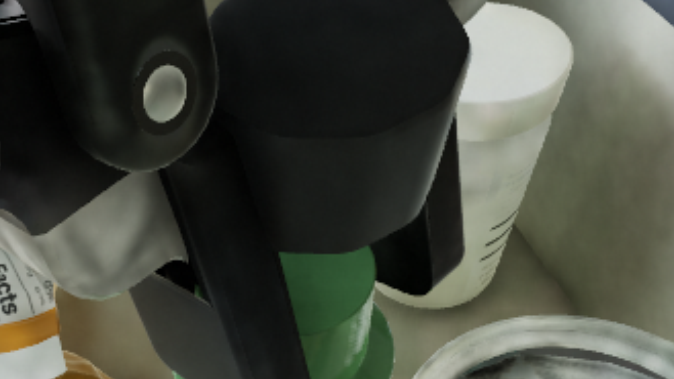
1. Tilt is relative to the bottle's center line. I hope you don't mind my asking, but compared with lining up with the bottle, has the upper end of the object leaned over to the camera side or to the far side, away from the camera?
Camera side
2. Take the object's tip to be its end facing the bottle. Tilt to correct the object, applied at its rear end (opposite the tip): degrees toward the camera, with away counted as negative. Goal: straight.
-4°
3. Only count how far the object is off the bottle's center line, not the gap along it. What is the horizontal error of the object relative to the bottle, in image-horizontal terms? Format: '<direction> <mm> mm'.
right 2.2 mm
